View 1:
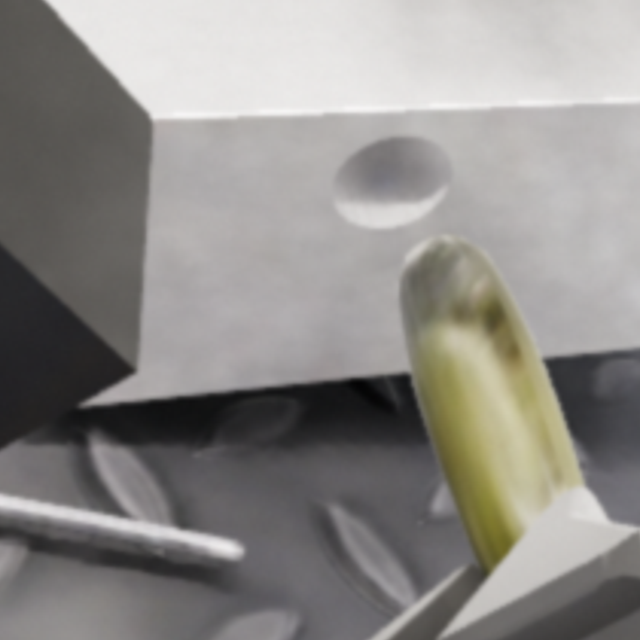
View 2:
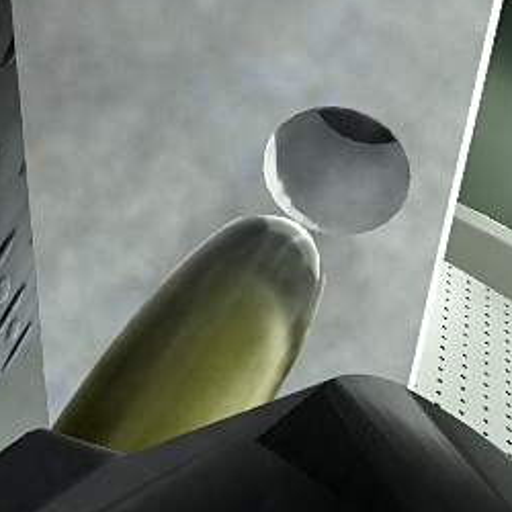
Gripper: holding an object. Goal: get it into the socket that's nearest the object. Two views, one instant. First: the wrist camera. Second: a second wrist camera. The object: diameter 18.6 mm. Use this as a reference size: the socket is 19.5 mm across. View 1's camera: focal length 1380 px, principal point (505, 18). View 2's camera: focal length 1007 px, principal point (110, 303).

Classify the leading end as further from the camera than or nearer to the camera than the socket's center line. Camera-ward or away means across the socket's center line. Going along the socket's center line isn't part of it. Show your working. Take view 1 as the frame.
View 1: leading end at (436, 254), socket at (392, 183)
View 2: leading end at (281, 247), socket at (335, 173)
Let g be the gap along the axis, d the offset away from view 1's camera, and s the offset to the right in view 1
s ≈ 2.9 mm
In view 1 it looks 12.5 mm out along the axis: 0.71 g + 0.7 d - 0.01 s = 12.5
In view 2 it looks -2.5 mm across the axis (right is positive): -0.81 d + 0.59 s = -2.5
Solving: g = 12.5 mm, d = 5.2 mm
So: Further

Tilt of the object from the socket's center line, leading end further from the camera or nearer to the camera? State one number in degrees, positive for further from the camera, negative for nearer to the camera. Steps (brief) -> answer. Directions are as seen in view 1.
If it were straight, the object would be seen about 49° from end-on
It's seen about 58° from end-on
Its rear end leans 58 - 49 = 9° further from the camera, so its leading end points nearer to the camera
So: -9

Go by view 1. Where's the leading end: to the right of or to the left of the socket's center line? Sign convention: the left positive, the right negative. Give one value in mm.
-2.9
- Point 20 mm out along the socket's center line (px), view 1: (423, 275)
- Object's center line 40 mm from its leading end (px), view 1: (520, 493)
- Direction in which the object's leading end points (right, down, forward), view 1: [-0.32, -0.70, 0.64]
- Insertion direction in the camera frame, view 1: [-0.29, -0.59, 0.75]
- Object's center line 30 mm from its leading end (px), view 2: (172, 402)
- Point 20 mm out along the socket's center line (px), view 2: (298, 257)
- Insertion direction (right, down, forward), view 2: [0.38, -0.59, 0.71]
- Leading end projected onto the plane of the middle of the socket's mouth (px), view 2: (304, 197)
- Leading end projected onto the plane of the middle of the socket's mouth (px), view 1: (417, 198)

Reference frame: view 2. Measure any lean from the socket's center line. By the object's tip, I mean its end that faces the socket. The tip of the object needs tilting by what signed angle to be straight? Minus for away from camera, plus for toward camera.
-6°

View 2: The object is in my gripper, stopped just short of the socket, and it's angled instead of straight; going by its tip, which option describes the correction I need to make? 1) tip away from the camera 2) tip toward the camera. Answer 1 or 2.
1

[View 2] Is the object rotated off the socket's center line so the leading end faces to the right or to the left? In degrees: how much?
Right, 7°
